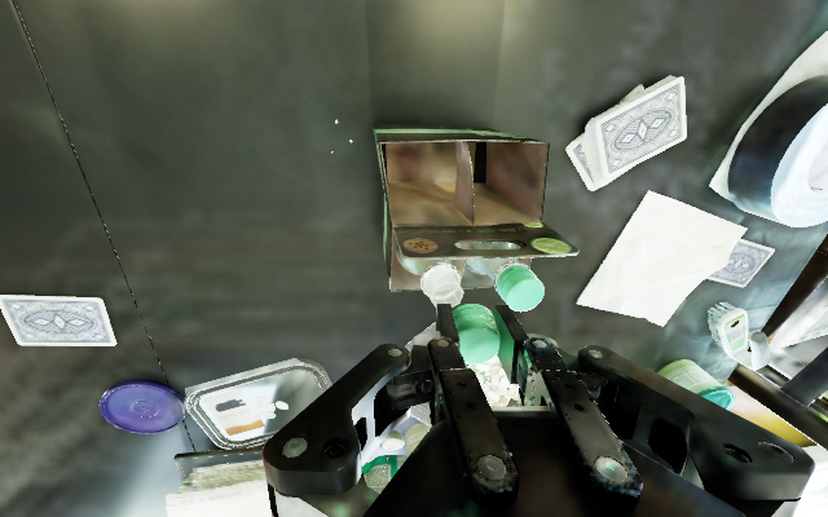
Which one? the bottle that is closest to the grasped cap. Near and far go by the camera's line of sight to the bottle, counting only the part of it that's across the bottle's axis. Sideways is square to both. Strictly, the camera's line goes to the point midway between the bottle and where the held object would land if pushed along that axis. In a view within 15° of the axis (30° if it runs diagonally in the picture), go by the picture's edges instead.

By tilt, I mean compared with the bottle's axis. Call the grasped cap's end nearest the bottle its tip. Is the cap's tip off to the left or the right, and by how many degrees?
The right, 9°
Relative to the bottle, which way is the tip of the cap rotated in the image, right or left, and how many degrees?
Right, 9 degrees
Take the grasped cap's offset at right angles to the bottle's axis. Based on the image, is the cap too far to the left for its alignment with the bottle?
No
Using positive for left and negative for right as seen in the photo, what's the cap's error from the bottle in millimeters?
-5.8 mm
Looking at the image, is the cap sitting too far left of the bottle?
No
